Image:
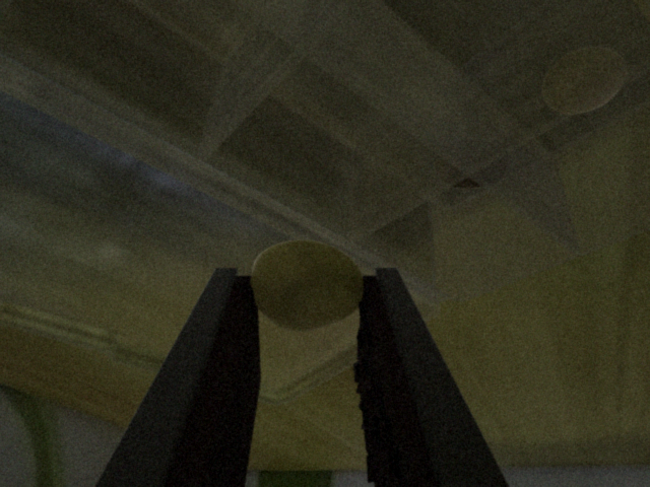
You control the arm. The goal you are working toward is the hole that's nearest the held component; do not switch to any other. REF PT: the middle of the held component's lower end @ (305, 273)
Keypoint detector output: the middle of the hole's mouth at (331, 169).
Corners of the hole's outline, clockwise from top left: (304, 55), (465, 174), (349, 243), (201, 164)
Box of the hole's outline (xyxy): [201, 55, 465, 243]
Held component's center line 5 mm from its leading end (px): (303, 297)
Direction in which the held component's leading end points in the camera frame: [0.03, -0.65, 0.76]
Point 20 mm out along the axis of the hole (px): (323, 271)
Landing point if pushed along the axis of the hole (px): (314, 180)
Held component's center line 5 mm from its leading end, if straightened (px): (302, 302)
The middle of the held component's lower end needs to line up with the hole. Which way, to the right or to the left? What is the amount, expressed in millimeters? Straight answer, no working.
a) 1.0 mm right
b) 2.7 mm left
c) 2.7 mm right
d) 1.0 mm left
c
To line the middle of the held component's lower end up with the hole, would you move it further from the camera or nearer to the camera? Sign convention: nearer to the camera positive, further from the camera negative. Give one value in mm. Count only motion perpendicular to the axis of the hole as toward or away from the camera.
3.1
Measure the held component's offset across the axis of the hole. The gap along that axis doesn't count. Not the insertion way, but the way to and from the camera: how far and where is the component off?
3.1 mm too far from the camera
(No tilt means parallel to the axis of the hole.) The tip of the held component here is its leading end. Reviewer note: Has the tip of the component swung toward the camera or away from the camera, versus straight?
The tip has swung 15° away from the camera.
